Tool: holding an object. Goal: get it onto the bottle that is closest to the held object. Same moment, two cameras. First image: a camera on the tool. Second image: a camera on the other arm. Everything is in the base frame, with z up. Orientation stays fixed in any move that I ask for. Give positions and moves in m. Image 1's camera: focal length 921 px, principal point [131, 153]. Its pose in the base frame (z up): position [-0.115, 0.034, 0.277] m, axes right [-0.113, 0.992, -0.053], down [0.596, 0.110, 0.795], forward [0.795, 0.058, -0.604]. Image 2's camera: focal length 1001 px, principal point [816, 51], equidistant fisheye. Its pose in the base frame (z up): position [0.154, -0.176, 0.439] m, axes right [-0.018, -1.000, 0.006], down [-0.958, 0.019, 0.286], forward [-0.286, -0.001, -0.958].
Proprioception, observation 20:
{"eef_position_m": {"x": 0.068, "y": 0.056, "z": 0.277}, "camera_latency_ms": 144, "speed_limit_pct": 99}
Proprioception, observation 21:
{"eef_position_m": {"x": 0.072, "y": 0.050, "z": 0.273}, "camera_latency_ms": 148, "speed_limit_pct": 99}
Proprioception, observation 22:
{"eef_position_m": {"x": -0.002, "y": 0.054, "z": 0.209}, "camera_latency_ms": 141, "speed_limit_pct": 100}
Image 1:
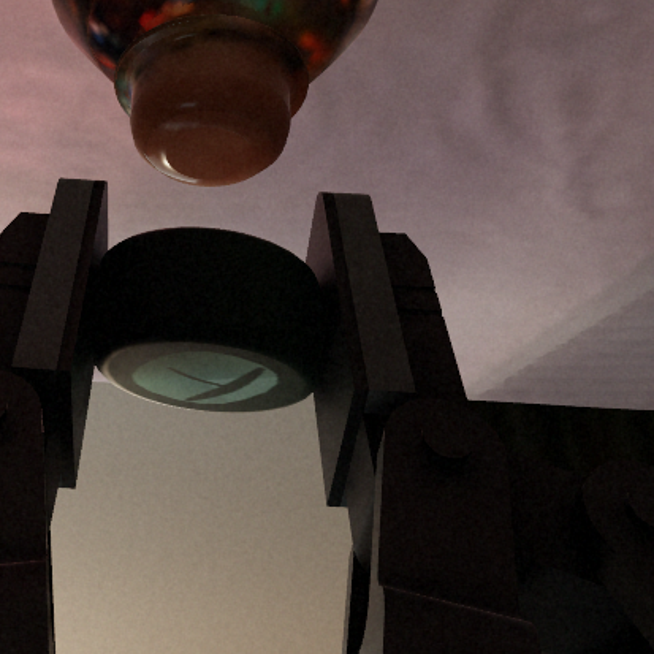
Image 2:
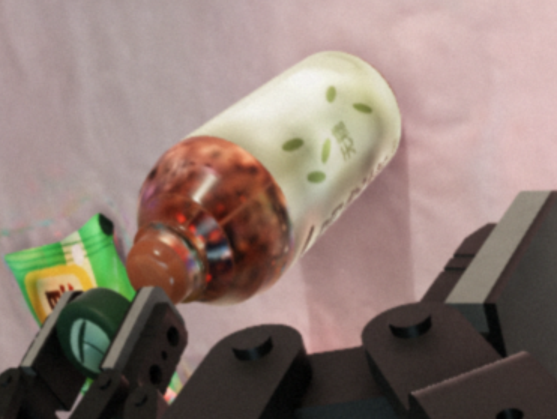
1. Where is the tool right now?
{"x": -0.002, "y": 0.054, "z": 0.209}
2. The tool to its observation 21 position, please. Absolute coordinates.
{"x": 0.072, "y": 0.050, "z": 0.273}
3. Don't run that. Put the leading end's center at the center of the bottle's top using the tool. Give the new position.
{"x": 0.002, "y": 0.055, "z": 0.185}
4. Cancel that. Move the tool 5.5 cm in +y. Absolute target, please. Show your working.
Now at {"x": -0.002, "y": 0.054, "z": 0.209}
Move by {"x": 0.000, "y": 0.055, "z": 0.000}
x: -0.002 + 0.000 = -0.002
y: 0.054 + 0.055 = 0.109
z: 0.209 + 0.000 = 0.209
Final answer: {"x": -0.002, "y": 0.109, "z": 0.209}
